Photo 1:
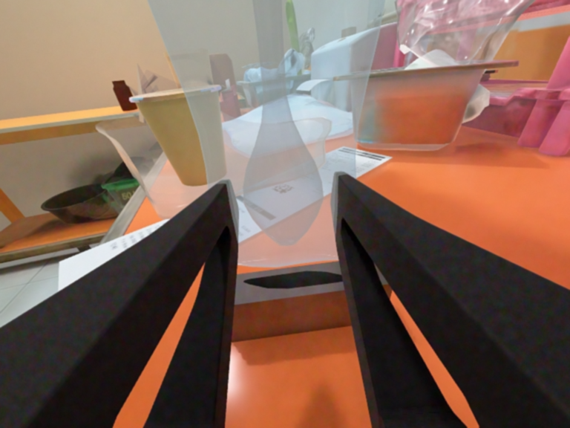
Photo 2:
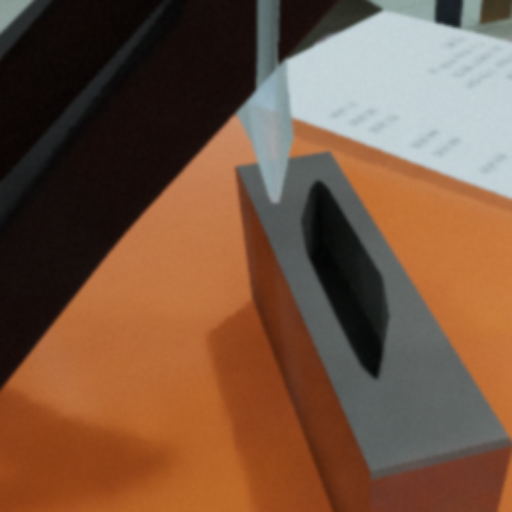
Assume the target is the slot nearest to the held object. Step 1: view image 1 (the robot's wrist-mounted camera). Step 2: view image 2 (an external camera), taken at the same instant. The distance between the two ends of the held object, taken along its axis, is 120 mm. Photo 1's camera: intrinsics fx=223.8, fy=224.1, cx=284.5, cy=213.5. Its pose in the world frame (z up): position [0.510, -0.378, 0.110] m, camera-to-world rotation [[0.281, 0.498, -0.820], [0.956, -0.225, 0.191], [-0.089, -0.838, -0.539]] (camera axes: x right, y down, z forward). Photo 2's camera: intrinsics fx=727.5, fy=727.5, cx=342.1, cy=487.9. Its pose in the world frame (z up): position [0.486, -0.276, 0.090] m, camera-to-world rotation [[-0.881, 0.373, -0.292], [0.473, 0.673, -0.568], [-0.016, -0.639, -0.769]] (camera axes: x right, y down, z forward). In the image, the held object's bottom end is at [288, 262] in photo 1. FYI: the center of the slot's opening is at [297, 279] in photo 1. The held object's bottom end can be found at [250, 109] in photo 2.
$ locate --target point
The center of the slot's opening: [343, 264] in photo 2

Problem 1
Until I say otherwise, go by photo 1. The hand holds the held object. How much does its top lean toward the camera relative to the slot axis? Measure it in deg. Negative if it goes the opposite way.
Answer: -3
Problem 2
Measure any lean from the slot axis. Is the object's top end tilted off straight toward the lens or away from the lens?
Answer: Away from the lens, 3 degrees.
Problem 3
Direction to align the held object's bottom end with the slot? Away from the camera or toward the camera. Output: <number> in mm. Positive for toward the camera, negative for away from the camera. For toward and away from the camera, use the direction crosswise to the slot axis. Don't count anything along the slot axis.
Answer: -11
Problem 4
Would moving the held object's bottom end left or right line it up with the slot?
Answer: Right
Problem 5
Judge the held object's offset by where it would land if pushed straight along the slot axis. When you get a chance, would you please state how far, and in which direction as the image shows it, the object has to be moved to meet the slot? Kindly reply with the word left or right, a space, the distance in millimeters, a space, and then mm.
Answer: right 3 mm
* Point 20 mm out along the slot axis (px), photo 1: [295, 246]
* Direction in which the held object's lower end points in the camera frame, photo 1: [0.07, 0.86, 0.50]
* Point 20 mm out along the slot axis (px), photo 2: [341, 127]
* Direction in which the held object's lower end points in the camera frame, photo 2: [-0.03, 0.63, 0.77]
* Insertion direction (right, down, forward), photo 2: [0.02, 0.64, 0.77]
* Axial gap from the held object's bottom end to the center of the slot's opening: 22 mm
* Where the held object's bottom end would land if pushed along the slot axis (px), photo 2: [267, 264]
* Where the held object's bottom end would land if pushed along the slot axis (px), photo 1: [292, 300]
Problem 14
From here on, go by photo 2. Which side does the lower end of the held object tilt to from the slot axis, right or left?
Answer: Left
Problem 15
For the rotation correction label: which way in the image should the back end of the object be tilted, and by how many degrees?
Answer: Left, 3°
